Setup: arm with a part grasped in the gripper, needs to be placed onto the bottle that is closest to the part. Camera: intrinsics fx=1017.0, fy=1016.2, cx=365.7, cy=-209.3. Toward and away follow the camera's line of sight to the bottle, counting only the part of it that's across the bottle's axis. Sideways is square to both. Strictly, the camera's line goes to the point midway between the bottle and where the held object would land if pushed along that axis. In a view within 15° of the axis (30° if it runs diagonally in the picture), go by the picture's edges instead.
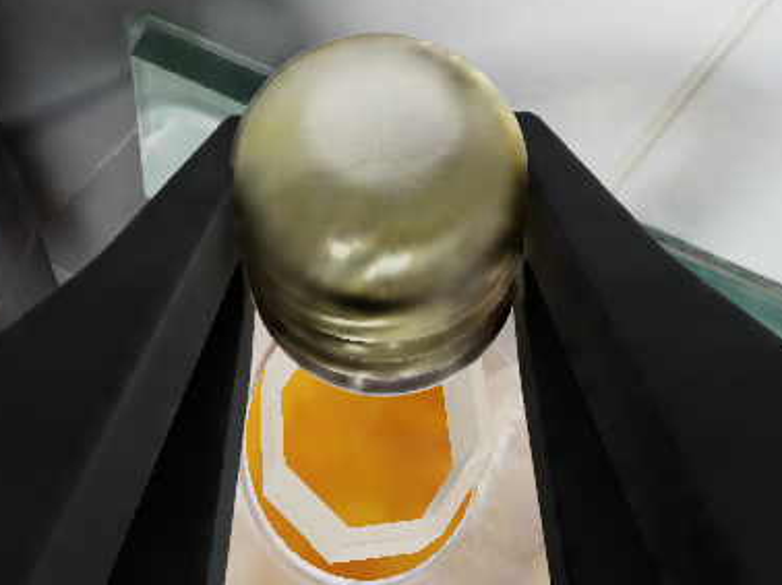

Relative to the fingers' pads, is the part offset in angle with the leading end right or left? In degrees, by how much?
left, 0.4 degrees
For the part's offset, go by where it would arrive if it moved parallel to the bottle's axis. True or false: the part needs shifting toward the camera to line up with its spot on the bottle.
True
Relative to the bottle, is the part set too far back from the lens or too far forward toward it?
Too far back from the lens, 12 mm.
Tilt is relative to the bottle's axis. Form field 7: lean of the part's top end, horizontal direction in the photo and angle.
Left, 9.0°
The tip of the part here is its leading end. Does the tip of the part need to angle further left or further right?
Further left
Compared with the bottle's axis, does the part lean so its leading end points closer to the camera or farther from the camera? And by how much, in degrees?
closer, 0.8 degrees
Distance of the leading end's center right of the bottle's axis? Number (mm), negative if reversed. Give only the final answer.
-6
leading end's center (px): x=383, y=243
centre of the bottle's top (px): x=380, y=401
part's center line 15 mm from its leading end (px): x=383, y=175
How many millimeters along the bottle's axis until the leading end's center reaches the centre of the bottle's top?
Hard to tell when looking along the axis: roughly 0 to 9 mm. A look from the side would settle it.
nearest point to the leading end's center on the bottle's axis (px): x=385, y=392
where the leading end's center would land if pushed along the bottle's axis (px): x=378, y=255
